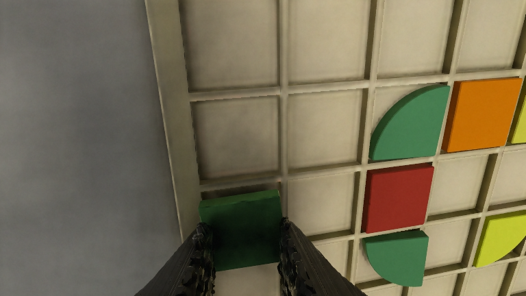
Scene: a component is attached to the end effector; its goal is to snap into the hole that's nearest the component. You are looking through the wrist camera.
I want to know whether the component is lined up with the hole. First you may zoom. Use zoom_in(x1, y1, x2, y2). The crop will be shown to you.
zoom_in(140, 120, 310, 290)
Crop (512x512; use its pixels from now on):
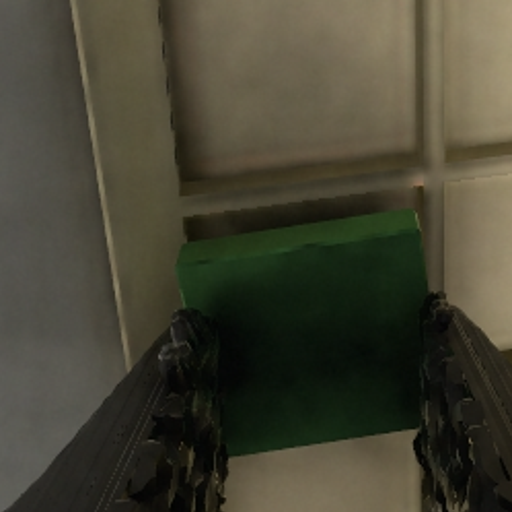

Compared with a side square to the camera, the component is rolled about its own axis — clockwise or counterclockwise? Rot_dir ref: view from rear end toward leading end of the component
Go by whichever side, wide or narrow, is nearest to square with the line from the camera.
Counterclockwise

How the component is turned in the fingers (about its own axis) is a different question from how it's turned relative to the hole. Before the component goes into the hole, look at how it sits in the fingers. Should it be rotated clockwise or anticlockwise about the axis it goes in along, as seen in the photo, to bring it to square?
It should be rotated clockwise.

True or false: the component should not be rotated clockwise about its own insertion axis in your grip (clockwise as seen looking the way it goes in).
False

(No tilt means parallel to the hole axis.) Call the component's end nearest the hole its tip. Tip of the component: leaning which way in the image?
Right

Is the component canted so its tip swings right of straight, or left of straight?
Right

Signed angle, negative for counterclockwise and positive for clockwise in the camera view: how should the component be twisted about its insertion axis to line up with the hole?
6°

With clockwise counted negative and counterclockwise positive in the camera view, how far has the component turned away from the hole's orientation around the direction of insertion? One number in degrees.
+6°

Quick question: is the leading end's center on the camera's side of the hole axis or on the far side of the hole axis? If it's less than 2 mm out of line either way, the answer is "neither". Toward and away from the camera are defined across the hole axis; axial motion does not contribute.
neither
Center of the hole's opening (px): [312, 305]
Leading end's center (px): [316, 323]
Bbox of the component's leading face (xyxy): [179, 206, 441, 430]
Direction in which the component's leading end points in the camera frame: [-0.06, -0.34, 0.94]
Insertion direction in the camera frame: [-0.20, -0.33, 0.92]
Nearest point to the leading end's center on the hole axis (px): [316, 321]
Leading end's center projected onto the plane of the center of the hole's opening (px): [313, 307]
